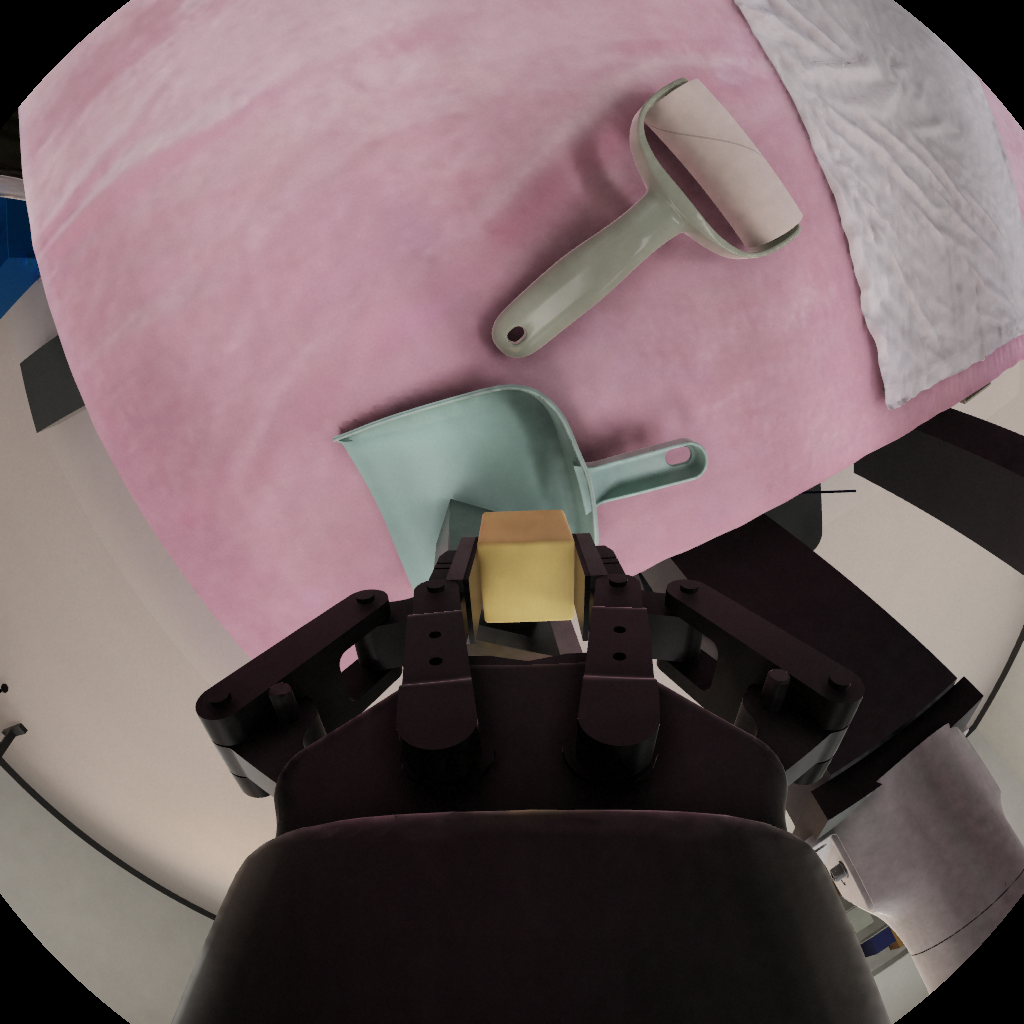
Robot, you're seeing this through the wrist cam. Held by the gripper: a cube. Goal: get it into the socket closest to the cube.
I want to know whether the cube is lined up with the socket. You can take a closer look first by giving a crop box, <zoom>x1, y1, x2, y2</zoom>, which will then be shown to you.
<zoom>410, 500, 610, 700</zoom>
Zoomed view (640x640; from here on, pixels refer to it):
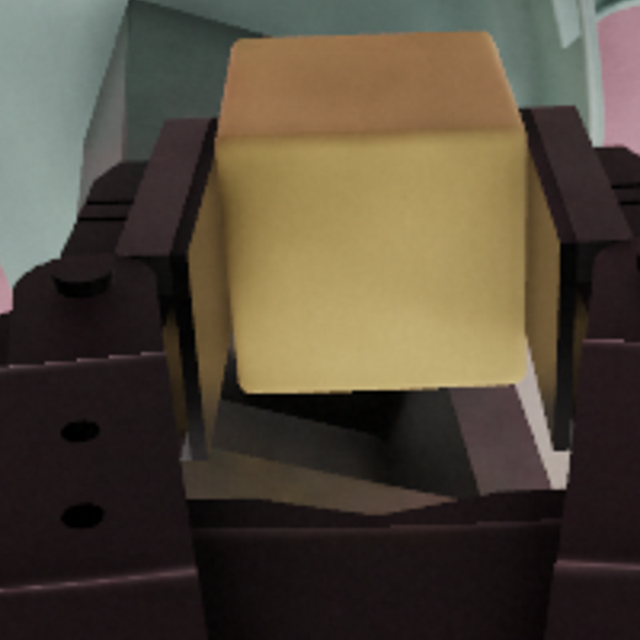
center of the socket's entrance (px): [329, 384]
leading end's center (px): [378, 322]
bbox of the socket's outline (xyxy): [192, 275, 482, 503]
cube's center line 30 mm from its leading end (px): [370, 89]
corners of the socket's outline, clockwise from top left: [192, 275], [431, 331], [482, 503], [201, 448]
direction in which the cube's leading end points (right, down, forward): [0.05, 0.95, 0.32]
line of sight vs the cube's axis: 60°
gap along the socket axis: 11 mm
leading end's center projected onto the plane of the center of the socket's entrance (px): [346, 392]
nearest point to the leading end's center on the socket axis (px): [360, 313]
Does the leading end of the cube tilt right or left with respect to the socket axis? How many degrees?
right, 22°
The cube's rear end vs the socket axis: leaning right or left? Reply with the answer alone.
left
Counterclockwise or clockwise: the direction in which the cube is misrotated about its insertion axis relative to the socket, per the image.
clockwise
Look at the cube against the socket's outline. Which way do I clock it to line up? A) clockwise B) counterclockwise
B
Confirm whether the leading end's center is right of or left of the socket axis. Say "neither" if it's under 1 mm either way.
right
